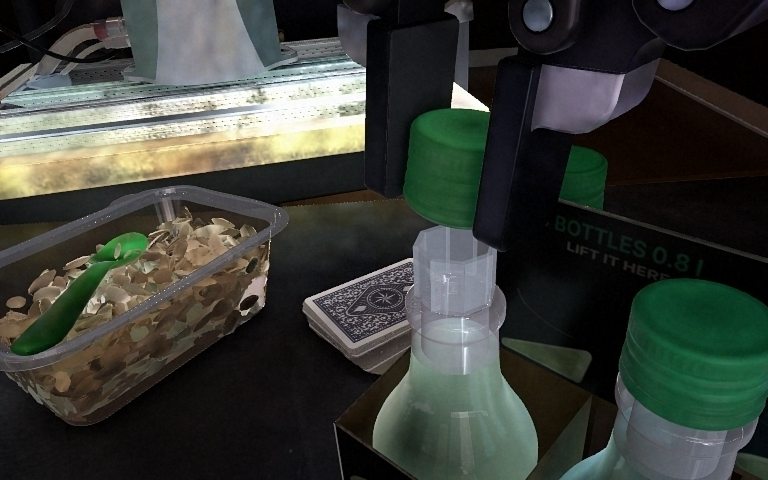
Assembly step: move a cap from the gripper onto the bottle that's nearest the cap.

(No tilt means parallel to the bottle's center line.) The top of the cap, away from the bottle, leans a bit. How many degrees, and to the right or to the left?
7° to the right

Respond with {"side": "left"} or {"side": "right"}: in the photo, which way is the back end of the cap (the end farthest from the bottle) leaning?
{"side": "right"}

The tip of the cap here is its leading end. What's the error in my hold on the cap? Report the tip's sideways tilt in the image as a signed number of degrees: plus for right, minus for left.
-7°

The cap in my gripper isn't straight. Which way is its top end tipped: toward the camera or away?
Toward the camera.

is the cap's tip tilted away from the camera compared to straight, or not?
yes

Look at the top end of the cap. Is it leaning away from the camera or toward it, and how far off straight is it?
Toward the camera, 2 degrees

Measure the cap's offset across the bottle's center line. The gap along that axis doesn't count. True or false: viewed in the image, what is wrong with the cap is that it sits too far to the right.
True

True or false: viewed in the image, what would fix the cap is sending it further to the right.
False

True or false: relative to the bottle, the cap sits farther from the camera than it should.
False

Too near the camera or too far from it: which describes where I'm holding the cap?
Too near the camera.

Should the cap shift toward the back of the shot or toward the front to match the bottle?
Toward the back
